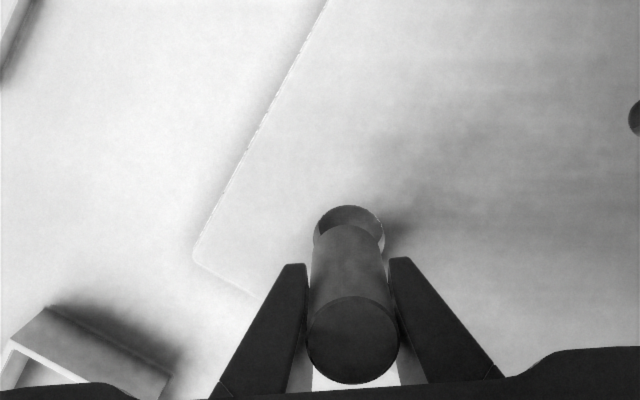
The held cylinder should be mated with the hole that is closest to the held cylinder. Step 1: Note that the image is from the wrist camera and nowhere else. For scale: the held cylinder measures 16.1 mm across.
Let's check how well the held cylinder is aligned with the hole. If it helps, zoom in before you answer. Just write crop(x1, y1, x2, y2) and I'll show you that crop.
crop(210, 150, 450, 390)
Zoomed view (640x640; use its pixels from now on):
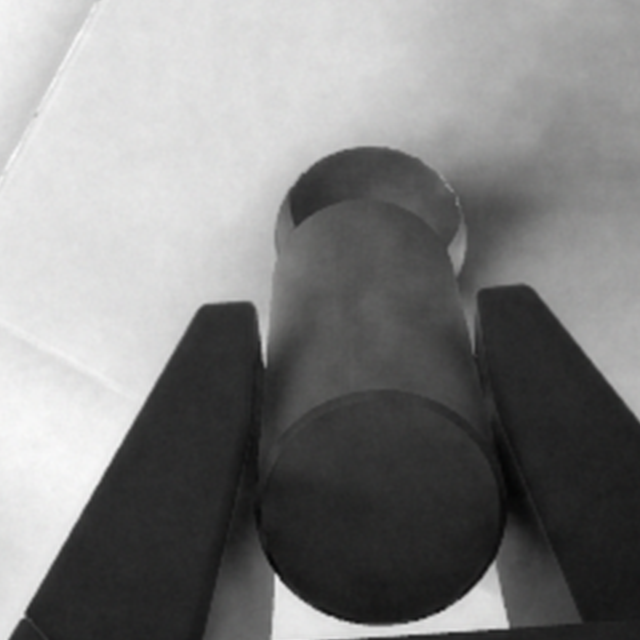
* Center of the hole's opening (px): [370, 239]
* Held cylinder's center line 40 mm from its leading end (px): [376, 458]
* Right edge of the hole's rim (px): [464, 252]
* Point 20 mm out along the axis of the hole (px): [360, 310]
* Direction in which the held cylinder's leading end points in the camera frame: [0.01, -0.22, 0.98]
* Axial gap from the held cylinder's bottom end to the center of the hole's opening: 3.9 mm
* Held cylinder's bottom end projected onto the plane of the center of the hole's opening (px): [365, 273]

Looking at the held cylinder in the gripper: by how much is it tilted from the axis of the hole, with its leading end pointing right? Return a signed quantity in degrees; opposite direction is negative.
-4

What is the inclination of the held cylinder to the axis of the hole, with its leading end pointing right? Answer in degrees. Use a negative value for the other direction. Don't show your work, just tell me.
-4

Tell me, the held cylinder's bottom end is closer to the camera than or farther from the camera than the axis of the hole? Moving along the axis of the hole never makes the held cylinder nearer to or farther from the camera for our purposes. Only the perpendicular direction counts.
Farther

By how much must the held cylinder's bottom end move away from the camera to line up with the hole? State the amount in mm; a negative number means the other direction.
-3.3

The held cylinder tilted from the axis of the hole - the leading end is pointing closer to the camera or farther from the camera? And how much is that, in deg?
Farther, 1°

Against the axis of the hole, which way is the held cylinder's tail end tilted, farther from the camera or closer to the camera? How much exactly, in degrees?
Closer, 1°
